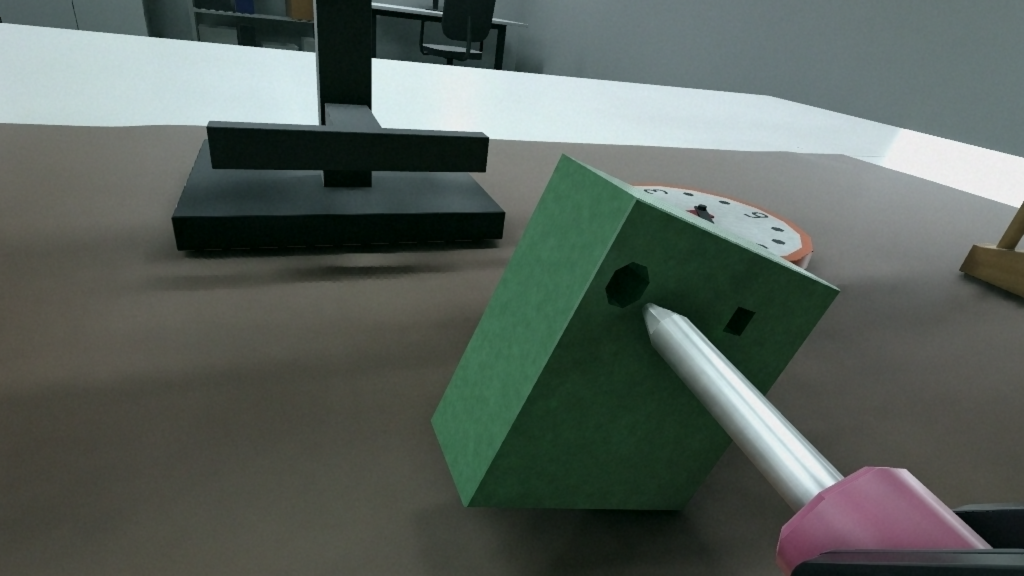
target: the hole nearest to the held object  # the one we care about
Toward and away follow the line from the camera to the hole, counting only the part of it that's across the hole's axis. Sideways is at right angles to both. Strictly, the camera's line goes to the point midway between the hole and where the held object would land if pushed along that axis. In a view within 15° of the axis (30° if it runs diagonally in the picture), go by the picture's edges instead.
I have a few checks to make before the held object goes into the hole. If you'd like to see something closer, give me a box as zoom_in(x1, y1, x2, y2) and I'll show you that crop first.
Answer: zoom_in(560, 240, 780, 460)
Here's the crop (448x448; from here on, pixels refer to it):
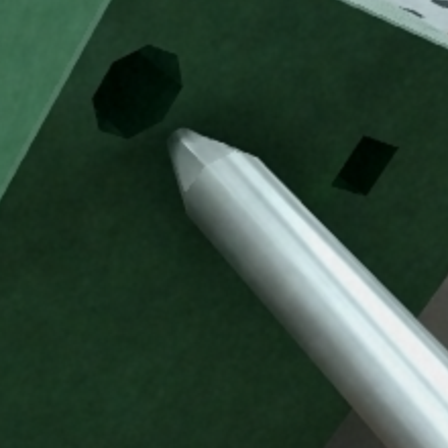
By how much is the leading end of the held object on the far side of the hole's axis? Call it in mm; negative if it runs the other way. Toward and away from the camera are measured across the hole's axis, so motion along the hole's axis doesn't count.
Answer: 6.2
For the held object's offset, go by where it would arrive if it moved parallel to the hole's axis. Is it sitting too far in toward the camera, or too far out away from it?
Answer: Too far out away from it
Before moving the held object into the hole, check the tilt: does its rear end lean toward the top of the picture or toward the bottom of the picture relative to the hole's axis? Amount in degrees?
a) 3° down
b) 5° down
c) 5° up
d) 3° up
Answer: b
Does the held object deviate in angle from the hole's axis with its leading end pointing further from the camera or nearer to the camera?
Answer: nearer
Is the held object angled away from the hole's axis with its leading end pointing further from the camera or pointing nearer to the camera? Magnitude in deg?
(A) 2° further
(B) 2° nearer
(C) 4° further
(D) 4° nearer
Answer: D
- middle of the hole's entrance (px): (138, 92)
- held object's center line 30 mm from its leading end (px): (412, 394)
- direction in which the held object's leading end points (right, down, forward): [-0.37, -0.57, 0.73]
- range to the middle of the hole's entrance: 9.8 cm
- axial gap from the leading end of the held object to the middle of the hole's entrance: 1.2 mm
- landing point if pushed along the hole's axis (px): (169, 130)
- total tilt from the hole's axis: 7°
